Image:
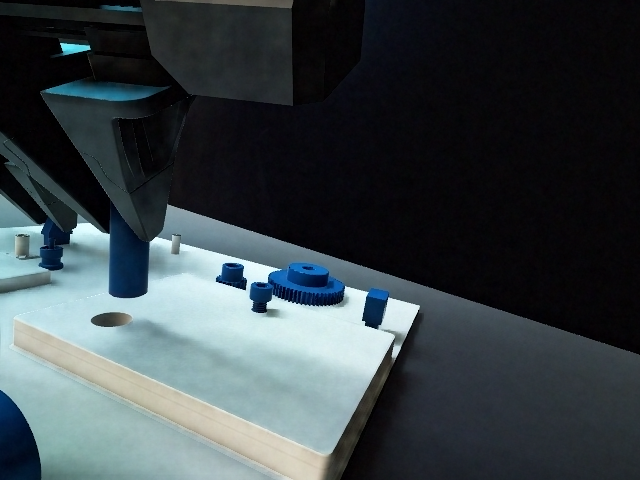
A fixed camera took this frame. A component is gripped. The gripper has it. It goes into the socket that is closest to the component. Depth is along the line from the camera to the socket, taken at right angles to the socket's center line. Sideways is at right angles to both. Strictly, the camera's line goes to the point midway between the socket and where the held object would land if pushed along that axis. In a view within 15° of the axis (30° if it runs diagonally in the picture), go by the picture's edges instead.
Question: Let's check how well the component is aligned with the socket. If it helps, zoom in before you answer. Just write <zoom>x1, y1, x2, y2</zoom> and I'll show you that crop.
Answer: <zoom>50, 240, 210, 400</zoom>
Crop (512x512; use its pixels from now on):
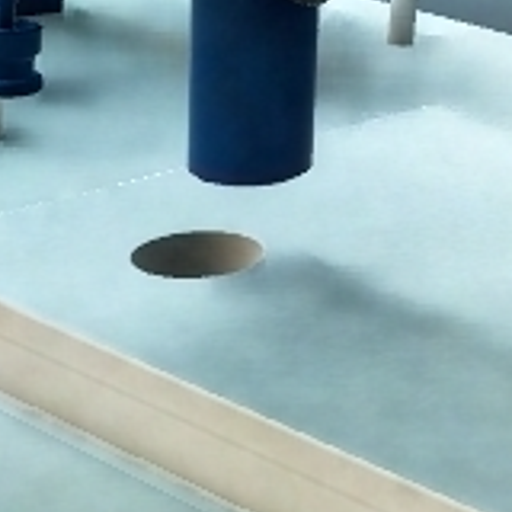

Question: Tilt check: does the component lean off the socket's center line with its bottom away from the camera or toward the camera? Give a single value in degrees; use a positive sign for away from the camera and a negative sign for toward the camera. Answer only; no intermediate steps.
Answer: +1

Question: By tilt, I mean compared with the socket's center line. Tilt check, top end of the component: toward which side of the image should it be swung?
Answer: Right

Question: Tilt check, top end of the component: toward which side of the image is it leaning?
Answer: Left

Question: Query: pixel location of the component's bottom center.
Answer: (251, 167)

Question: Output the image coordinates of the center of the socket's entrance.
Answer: (199, 252)

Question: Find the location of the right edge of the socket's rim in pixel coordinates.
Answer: (264, 250)

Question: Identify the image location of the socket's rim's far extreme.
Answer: (201, 230)

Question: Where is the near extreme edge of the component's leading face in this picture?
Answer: (250, 188)

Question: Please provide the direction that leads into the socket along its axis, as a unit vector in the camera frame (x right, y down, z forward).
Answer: [-0.15, 0.97, 0.16]

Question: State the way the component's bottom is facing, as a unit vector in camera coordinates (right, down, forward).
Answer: [-0.14, 0.97, 0.20]

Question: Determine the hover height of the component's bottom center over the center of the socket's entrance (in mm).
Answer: 13.8 mm

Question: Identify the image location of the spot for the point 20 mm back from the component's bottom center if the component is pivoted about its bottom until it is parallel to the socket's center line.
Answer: (260, 32)

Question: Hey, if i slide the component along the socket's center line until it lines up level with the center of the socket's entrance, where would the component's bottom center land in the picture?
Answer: (245, 257)
